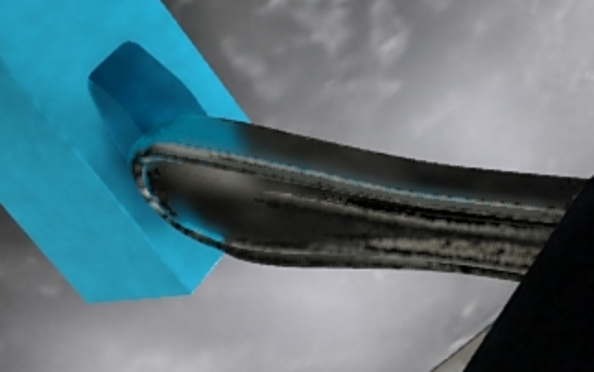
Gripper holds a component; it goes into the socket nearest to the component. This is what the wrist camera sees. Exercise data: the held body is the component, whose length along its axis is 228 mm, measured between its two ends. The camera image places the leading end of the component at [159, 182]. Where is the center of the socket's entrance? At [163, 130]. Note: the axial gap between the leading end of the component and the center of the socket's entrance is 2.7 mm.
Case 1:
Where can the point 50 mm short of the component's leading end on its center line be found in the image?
[377, 208]

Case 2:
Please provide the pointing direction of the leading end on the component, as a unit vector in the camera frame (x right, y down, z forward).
[-0.59, -0.02, 0.81]

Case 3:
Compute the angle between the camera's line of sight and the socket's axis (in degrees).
35°

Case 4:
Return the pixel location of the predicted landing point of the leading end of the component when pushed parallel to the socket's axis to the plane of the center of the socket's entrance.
[148, 184]

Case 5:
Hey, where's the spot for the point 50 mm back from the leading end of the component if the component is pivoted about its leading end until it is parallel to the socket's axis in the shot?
[422, 126]

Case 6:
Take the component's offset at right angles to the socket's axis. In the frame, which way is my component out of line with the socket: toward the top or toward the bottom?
bottom

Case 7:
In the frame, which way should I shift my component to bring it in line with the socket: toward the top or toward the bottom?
top

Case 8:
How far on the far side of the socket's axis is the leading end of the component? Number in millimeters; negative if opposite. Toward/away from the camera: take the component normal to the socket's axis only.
-4.6

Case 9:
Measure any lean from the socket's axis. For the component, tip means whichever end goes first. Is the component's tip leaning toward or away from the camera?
It's leaning away from the camera.

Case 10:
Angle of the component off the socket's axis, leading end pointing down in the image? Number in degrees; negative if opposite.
-8

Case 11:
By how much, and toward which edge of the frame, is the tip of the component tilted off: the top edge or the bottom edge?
8° toward the top edge
